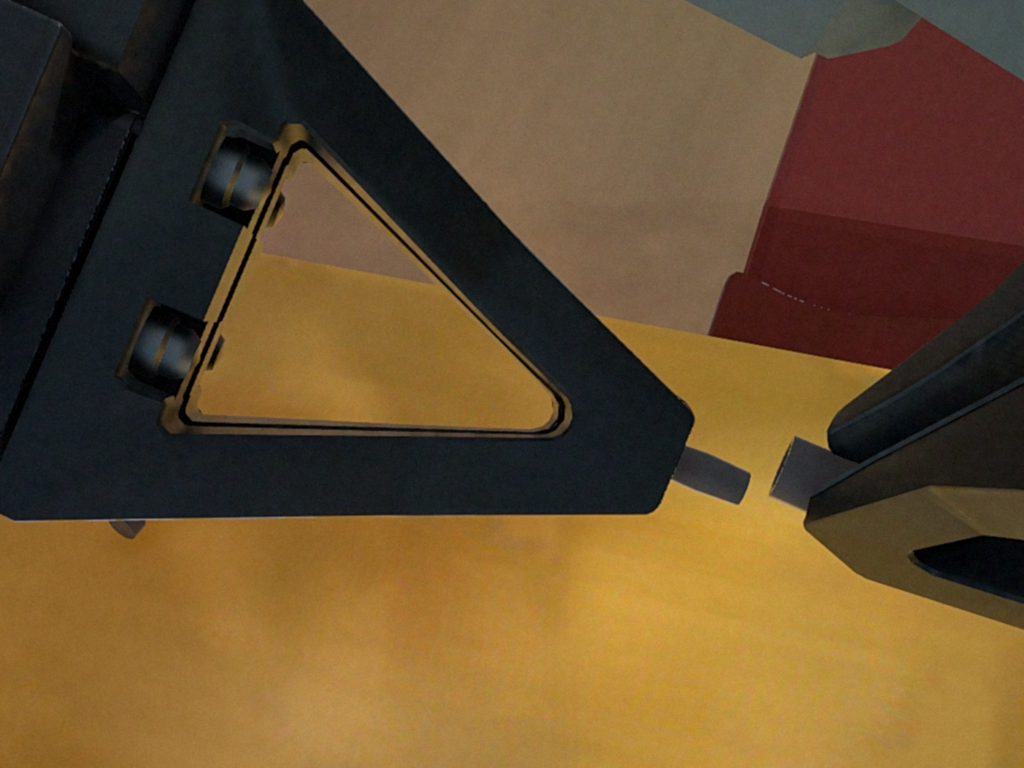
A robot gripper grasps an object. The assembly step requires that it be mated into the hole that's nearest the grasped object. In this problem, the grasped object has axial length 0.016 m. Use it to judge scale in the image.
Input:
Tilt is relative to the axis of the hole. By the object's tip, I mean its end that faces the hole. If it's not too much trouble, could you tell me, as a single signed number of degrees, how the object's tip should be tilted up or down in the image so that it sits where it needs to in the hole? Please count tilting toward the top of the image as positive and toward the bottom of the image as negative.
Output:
-2°
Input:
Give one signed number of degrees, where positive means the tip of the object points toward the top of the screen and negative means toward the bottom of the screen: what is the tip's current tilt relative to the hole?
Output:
2
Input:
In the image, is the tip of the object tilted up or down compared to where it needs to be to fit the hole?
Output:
up
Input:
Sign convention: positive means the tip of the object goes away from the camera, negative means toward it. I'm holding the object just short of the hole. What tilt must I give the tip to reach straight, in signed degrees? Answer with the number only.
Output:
-9
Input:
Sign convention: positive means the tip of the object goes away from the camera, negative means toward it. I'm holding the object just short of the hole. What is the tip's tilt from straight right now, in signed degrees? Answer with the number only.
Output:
9
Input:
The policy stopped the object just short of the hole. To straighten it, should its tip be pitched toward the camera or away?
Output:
Its tip should be pitched toward the camera.
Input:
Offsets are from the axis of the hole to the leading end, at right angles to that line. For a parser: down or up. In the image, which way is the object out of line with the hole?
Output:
down
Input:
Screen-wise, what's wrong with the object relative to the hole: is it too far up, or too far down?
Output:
It's too far down on the screen.
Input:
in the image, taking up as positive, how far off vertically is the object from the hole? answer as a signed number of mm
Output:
-4.6 mm
